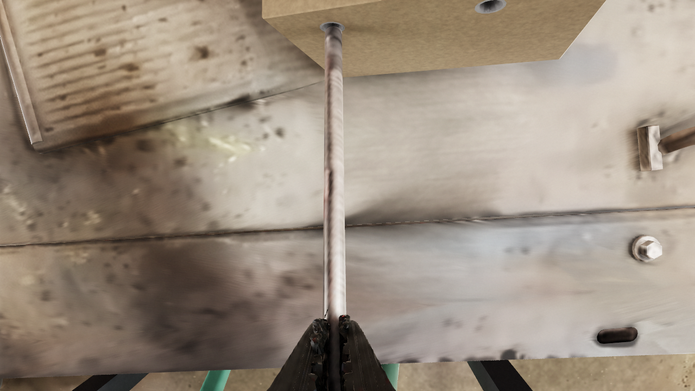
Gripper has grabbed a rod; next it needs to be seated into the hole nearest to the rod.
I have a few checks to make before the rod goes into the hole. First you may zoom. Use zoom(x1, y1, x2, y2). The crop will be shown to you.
zoom(280, 20, 380, 120)
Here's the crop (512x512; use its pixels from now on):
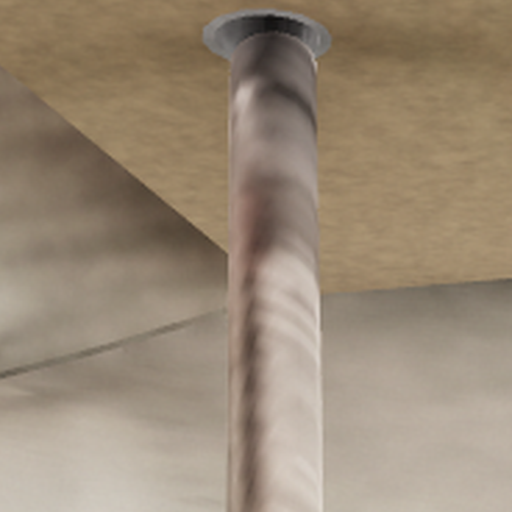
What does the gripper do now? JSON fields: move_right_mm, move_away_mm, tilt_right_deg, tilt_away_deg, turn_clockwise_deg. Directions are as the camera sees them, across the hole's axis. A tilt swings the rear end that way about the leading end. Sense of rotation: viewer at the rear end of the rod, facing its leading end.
{"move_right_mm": -0.5, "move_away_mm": 0.4, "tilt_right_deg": -1, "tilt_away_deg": 23, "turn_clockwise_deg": 0}
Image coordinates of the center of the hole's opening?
(266, 39)
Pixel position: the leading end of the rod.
(272, 67)
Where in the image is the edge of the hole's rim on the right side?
(320, 41)
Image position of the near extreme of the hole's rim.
(267, 14)
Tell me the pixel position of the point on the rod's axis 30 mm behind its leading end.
(273, 387)
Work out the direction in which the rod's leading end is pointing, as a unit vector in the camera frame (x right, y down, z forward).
[-0.02, -0.93, 0.35]
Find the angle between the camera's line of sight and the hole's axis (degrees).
66°
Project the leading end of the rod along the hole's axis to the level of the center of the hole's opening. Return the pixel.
(273, 36)
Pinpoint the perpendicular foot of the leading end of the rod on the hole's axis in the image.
(266, 69)
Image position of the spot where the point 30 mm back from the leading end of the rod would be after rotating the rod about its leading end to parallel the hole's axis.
(267, 456)
